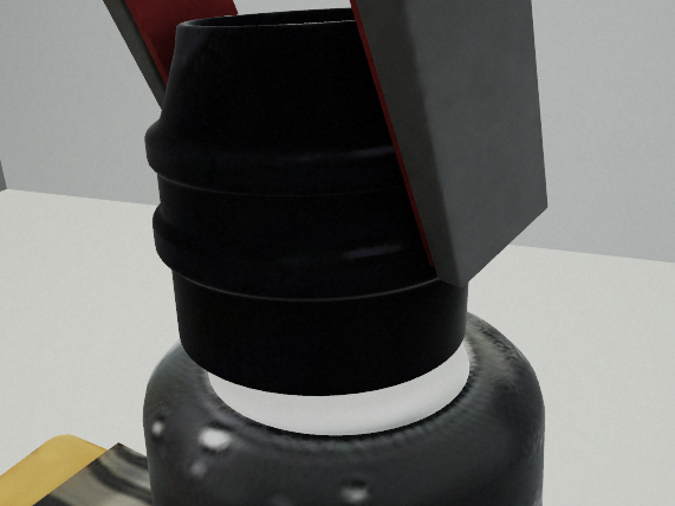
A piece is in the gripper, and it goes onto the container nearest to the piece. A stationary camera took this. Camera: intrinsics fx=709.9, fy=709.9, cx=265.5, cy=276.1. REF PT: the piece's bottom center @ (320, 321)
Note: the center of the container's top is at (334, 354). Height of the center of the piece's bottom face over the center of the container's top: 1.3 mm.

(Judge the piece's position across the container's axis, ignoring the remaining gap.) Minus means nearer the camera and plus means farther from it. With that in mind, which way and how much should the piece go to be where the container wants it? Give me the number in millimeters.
-12.0 mm
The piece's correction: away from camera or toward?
Toward the camera.
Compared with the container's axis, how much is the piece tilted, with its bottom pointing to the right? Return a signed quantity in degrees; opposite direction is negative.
-1
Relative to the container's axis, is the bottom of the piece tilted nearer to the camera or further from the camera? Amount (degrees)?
Nearer, 1°
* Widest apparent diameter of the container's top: 343 px
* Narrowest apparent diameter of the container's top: 178 px
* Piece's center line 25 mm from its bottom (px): (316, 207)
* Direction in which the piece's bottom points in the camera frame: [0.06, 0.92, 0.39]
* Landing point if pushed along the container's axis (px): (320, 326)
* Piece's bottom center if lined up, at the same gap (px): (334, 349)
